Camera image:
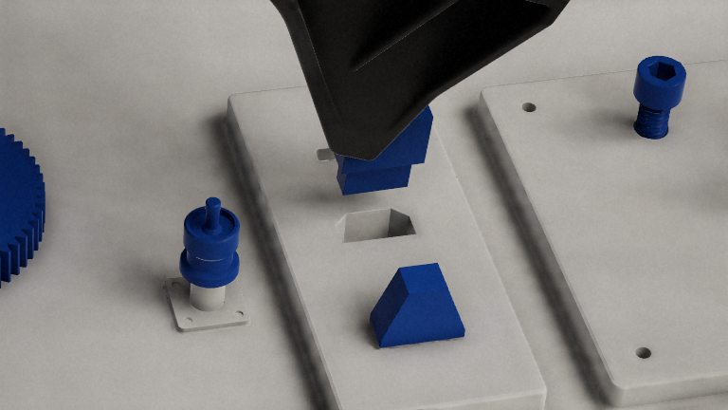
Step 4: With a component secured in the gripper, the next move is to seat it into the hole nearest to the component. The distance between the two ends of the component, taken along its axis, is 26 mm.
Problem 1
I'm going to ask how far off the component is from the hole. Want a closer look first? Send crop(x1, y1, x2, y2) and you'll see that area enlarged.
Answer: crop(300, 90, 480, 270)
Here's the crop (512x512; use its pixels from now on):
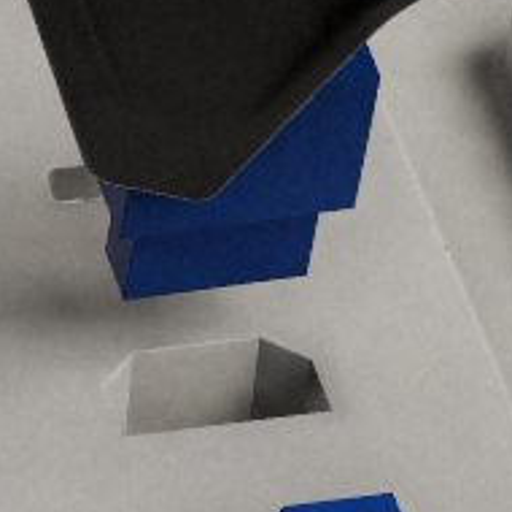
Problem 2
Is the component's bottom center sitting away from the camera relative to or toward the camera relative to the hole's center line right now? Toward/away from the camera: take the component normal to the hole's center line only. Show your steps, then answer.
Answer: Bottom at (202, 254), hole at (212, 383)
Gap along the axis ≈ 8.4 mm
Pushed straight in, it lands at (194, 326)
Its miss has a component of 53.8 px away from the camera
Scale that way ≈ 7.82 px/mm
Offset = 53.8 / 7.82 = 6.9 mm
Answer: Away
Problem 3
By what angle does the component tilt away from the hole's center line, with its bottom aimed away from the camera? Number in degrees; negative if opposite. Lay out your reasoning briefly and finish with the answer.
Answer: Bottom at (202, 254)
10 mm back along its center line: (217, 174)
If it were straight, that would be at (212, 166)
The difference has a component of 7.0 px toward the camera
At about 7.73 px/mm, that's 7.0 / 7.73 = 0.9 mm
Its back end leans asin(0.9 / 10) = 5° that way, so its bottom points away from the camera
Answer: 5
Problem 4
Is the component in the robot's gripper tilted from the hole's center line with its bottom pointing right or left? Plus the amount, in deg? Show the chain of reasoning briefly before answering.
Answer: Bottom at (202, 254)
10 mm back along its center line: (217, 174)
If it were straight, that would be at (212, 166)
The difference has a component of 5.9 px right
At about 11.74 px/mm, that's 5.9 / 11.74 = 0.5 mm
Its back end leans asin(0.5 / 10) = 3° that way, so its bottom points left
Answer: Left, 3 degrees
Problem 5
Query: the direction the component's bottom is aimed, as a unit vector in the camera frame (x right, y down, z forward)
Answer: [-0.12, 0.67, 0.73]
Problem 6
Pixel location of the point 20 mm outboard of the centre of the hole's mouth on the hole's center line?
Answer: (231, 208)
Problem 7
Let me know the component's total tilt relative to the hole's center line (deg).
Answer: 6 degrees
